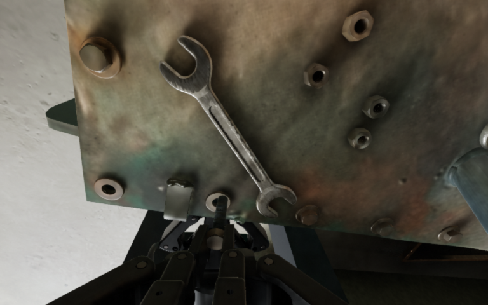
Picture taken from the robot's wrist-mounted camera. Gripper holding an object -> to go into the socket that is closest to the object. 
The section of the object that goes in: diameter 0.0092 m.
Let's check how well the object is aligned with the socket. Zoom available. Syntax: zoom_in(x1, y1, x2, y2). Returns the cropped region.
zoom_in(160, 160, 260, 260)
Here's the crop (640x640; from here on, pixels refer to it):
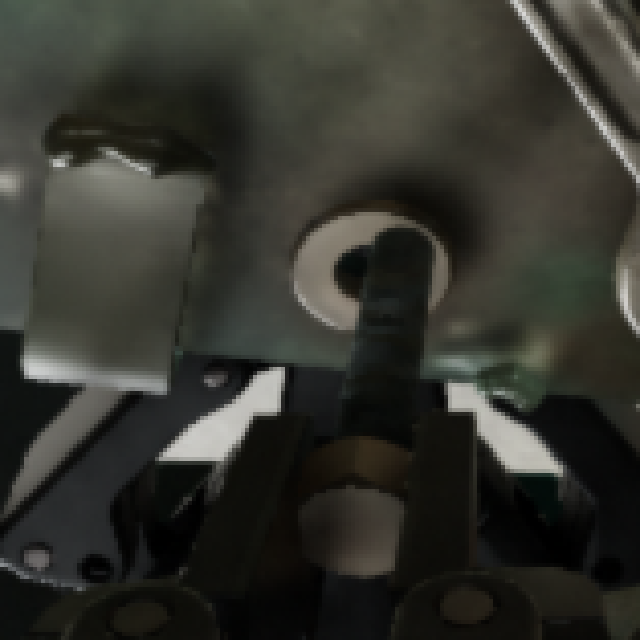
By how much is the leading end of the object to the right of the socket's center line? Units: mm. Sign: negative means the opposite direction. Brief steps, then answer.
Leading end at (403, 248), socket at (372, 273)
Gap along the axis ≈ 2.7 mm
Pushed straight in, it lands at (404, 235)
Its miss has a component of 29.5 px right
Scale that way ≈ 7.08 px/mm
Offset = 29.5 / 7.08 = 4.2 mm
Answer: 4.2
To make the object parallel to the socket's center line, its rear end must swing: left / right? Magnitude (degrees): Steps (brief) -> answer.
Leading end at (403, 248)
30 mm back along its center line: (376, 414)
If it were straight, that would be at (399, 416)
The difference has a component of 22.6 px left
At about 8.45 px/mm, that's 22.6 / 8.45 = 2.7 mm
Its rear end leans asin(2.7 / 30) = 5° that way, so its leading end points right
Answer: Right, 5°
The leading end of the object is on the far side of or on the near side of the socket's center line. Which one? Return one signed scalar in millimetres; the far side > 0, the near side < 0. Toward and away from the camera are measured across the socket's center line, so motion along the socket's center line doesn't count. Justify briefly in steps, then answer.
Leading end at (403, 248), socket at (372, 273)
Gap along the axis ≈ 2.7 mm
Pushed straight in, it lands at (404, 235)
Its miss has a component of 38.2 px to the near side
Scale that way ≈ 5.49 px/mm
Offset = 38.2 / 5.49 = 7.0 mm
Answer: -7.0
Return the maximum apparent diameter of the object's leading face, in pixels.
65 px
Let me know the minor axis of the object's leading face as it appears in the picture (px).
50 px
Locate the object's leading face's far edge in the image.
(402, 274)
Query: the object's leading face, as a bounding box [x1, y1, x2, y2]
[371, 223, 436, 274]
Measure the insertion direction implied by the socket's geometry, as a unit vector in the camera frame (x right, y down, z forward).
[-0.07, -0.47, 0.88]
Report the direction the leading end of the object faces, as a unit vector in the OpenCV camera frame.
[0.02, -0.46, 0.89]
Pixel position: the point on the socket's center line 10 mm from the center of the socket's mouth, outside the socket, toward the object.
(370, 323)
